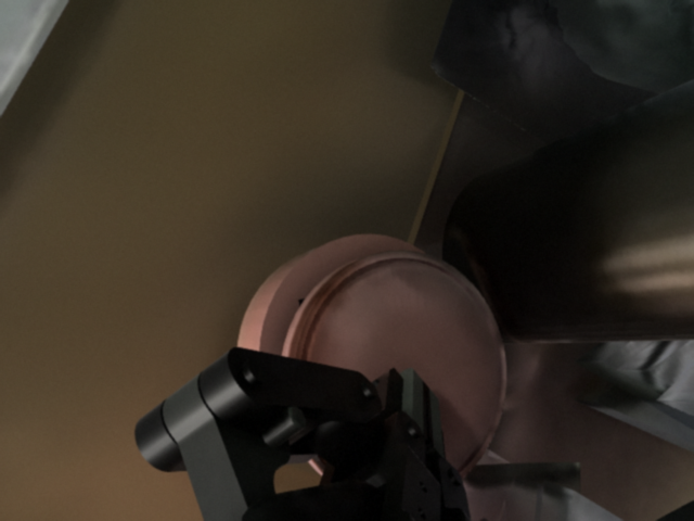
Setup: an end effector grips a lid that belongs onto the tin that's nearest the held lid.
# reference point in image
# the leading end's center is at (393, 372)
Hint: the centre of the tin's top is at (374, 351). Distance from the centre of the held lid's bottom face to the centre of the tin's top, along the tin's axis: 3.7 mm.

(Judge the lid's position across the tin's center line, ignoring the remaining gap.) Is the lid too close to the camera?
No.
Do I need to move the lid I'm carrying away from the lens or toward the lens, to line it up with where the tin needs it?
I need to move it toward the lens.
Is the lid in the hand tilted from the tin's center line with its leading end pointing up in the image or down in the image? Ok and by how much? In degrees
Down, 1 degree
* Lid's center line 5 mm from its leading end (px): (400, 372)
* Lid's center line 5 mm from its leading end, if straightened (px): (400, 372)
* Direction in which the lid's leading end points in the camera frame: [-0.41, 0.15, 0.90]
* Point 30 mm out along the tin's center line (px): (412, 351)
